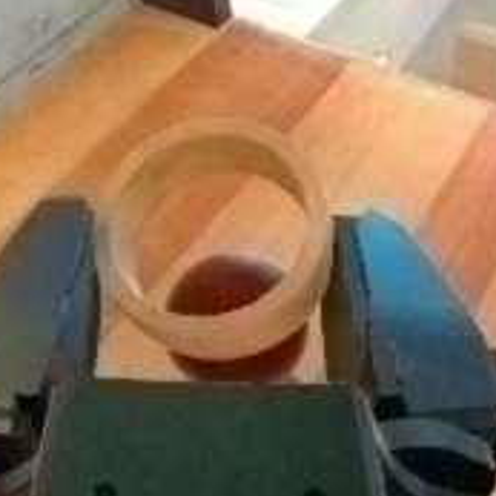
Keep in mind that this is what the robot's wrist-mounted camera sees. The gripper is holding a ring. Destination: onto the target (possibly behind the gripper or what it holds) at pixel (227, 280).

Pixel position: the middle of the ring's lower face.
(223, 253)
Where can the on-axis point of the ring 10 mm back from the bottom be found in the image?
(212, 232)
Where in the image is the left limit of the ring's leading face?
(118, 276)
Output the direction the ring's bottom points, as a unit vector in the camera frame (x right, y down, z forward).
[0.18, 0.58, 0.79]
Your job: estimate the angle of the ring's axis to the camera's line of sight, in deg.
25
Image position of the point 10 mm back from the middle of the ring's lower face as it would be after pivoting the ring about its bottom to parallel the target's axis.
(217, 219)
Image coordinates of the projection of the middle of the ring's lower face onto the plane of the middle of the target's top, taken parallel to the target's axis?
(229, 283)
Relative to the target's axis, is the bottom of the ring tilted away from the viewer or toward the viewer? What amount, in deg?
14° away
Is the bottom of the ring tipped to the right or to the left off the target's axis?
Right
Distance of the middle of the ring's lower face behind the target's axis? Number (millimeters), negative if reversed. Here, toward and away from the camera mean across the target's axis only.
-0.7
